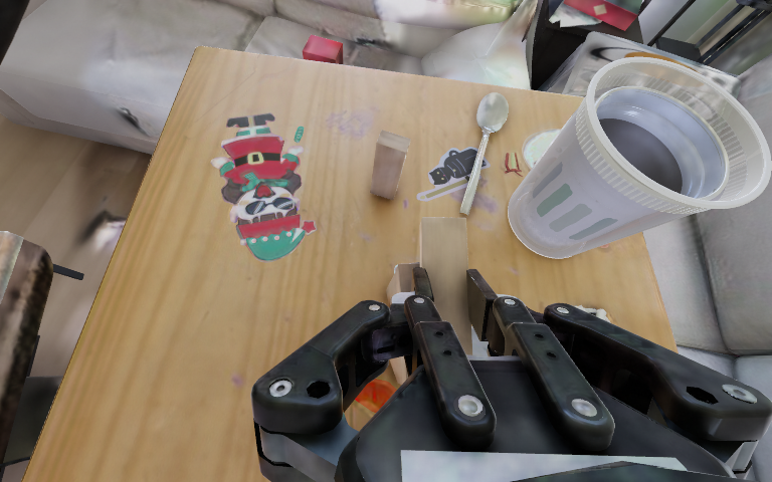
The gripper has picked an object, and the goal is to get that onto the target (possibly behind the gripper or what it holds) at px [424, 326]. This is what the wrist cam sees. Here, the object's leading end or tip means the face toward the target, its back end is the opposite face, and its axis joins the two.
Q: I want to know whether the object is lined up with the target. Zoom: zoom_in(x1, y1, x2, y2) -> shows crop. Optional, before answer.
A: zoom_in(270, 102, 650, 482)
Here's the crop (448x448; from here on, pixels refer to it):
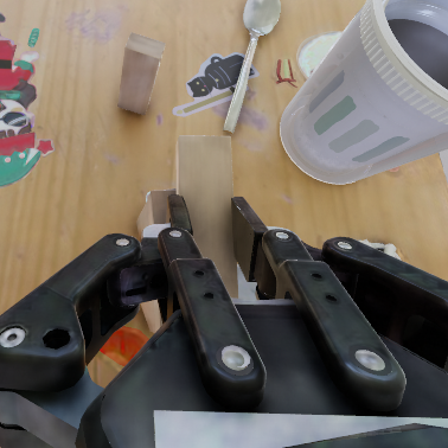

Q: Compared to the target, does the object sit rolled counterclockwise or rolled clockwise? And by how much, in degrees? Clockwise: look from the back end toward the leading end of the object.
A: clockwise, 4°

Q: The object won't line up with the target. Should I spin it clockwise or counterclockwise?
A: Spin it 4° counterclockwise.

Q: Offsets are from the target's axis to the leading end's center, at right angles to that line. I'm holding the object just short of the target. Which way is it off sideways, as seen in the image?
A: Right.

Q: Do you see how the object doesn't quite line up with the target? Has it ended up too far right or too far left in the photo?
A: It's ended up too far right.

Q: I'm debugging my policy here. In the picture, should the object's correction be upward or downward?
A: Downward

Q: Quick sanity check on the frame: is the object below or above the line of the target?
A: Above

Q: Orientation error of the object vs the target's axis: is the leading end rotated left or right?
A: right

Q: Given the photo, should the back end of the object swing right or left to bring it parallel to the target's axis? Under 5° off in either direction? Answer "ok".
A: right

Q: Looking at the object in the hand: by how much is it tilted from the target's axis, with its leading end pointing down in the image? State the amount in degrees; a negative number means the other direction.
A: -7

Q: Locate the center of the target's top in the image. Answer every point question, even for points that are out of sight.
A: x=181, y=264

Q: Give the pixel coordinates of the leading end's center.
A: x=201, y=218

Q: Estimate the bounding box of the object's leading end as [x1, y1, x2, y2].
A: [175, 144, 231, 302]

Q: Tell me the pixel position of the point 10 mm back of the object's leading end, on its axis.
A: x=205, y=216

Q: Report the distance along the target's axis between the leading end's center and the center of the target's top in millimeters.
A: Unclear when looking along the axis: probably 0 to 18 mm. A look from the side would help.

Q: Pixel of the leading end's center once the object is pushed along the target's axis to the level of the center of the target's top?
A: x=197, y=222

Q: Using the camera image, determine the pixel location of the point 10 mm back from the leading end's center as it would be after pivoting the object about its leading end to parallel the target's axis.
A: x=207, y=213

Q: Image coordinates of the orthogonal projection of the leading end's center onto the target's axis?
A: x=185, y=262
